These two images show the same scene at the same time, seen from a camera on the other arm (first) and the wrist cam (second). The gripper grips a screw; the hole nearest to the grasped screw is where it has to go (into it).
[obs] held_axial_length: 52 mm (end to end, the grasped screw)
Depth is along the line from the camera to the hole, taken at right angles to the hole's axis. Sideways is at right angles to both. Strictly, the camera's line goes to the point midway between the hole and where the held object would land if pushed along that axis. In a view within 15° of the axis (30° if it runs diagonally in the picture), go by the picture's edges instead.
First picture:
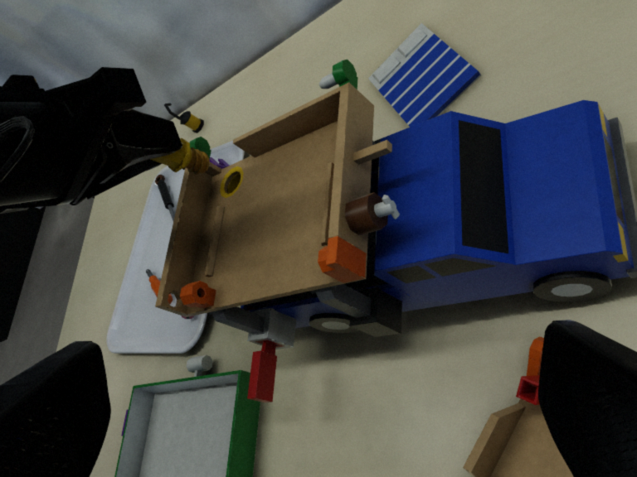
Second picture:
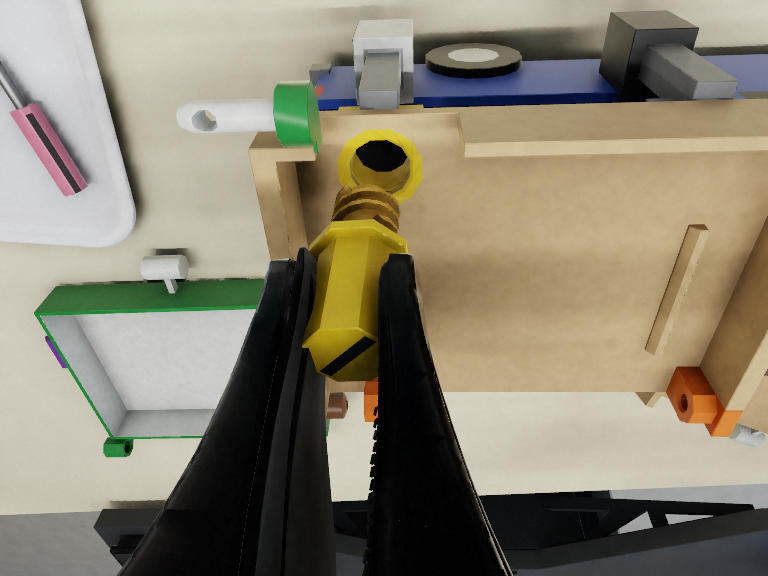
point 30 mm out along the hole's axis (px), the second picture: (375, 218)
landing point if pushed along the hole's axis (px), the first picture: (230, 180)
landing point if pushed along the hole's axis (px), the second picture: (373, 163)
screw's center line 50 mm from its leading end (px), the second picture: (348, 348)
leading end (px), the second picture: (367, 204)
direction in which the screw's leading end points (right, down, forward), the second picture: [0.06, -0.73, 0.68]
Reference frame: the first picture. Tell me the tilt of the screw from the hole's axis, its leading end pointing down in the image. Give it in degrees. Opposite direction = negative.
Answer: -8
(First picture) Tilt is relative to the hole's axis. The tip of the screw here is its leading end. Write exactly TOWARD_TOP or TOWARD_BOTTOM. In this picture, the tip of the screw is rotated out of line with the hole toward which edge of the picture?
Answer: TOWARD_TOP
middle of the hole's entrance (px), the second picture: (379, 170)
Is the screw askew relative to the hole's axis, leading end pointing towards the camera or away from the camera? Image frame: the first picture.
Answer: away
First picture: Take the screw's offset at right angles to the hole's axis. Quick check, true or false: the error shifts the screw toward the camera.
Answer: False
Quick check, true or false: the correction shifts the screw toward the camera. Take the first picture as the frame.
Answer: True
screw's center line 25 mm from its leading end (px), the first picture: (176, 154)
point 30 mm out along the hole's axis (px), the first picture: (201, 164)
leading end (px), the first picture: (204, 164)
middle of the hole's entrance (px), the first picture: (231, 182)
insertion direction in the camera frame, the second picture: [0.04, -0.61, 0.79]
